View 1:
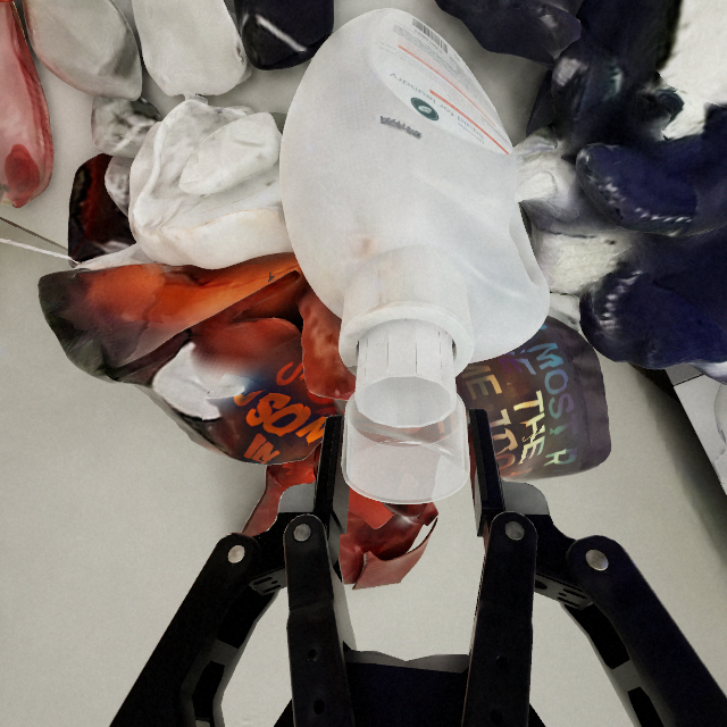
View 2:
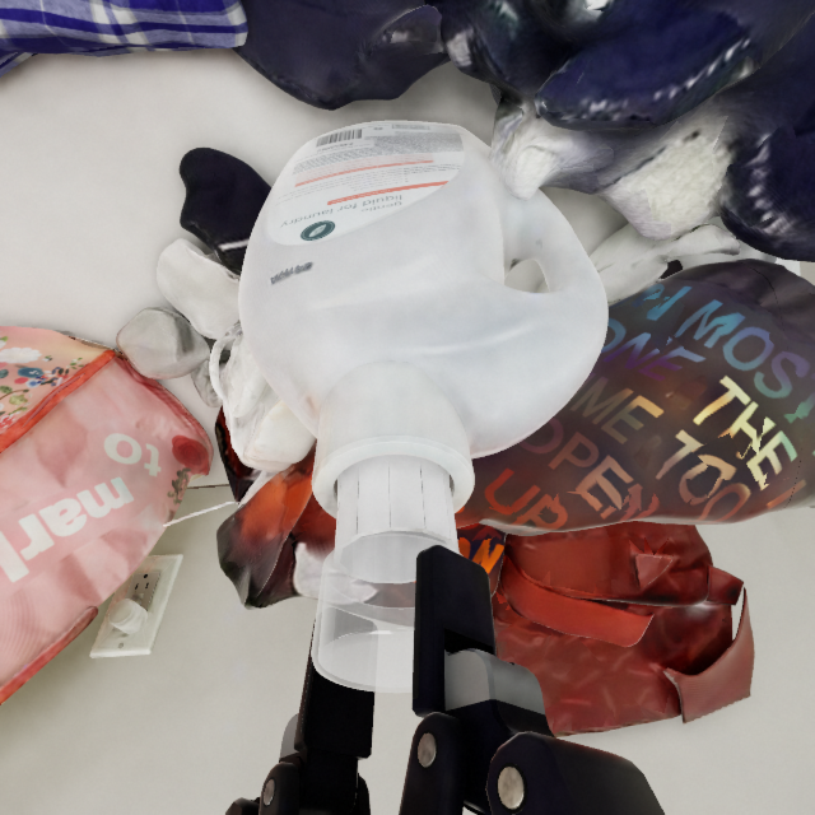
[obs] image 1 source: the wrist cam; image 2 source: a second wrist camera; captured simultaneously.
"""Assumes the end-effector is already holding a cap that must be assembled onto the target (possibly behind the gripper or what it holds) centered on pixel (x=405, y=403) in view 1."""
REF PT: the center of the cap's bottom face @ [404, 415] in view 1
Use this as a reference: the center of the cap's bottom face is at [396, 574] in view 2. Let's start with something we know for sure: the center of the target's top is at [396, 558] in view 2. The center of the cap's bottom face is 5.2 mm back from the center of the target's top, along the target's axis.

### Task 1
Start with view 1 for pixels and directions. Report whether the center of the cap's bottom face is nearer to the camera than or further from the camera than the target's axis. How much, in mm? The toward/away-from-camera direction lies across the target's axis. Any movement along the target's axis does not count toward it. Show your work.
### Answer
View 1: leading end at [404, 415], target at [405, 403]
View 2: leading end at [396, 574], target at [396, 558]
Let g be the gap along the axis, d the offset away from view 1's camera, and s the offset to the right in view 1
s ≈ -0.4 mm
In view 1 it looks 4.5 mm out along the axis: 0.84 g + 0.54 d = 4.5
In view 2 it looks -0.1 mm across the axis (right is positive): 0.71 d + 0.7 s = -0.1
Solving: g = 5.2 mm, d = 0.3 mm
=> 0.3 mm further
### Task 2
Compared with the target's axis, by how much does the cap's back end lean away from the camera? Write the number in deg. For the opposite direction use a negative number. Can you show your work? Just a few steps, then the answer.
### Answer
If it were straight, the cap would be seen about 59° from end-on
It's seen about 53° from end-on
Its back end leans 59 - 53 = 6° nearer to the camera, so its leading end points further from the camera
=> -6
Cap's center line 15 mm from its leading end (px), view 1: [405, 448]
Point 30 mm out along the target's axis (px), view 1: [405, 476]
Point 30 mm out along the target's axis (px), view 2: [399, 663]
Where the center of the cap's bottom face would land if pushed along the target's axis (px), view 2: [396, 559]
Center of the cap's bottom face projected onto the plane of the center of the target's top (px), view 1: [404, 403]
